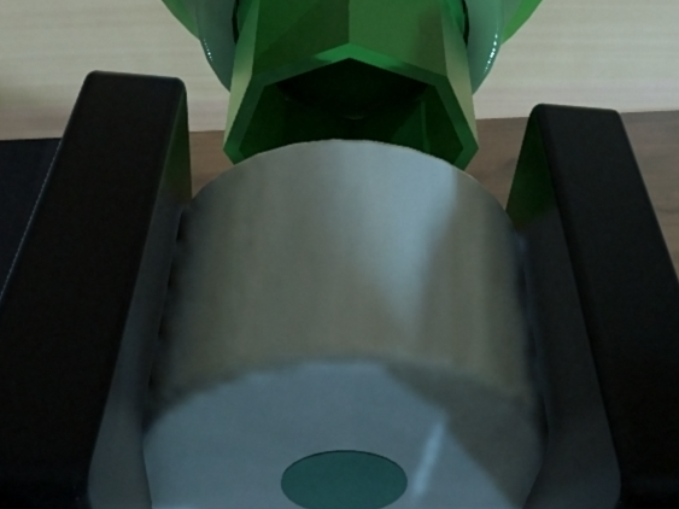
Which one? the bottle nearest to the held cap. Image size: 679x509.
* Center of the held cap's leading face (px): [348, 268]

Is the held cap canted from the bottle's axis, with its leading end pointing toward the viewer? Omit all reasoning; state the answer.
No

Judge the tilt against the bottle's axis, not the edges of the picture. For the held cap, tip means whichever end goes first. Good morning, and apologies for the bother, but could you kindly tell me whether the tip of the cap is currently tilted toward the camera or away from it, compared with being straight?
Away
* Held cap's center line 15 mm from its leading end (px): [345, 416]
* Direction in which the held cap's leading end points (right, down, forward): [-0.05, -0.74, 0.67]
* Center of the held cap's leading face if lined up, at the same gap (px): [352, 268]
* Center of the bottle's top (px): [352, 149]

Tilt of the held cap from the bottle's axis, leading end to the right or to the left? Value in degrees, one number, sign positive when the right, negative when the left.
0.6

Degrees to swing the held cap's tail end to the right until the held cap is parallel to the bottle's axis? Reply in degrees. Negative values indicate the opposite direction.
0.6
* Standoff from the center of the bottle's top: 15 mm
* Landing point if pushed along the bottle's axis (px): [348, 148]

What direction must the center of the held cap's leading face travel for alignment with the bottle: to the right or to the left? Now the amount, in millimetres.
0 mm
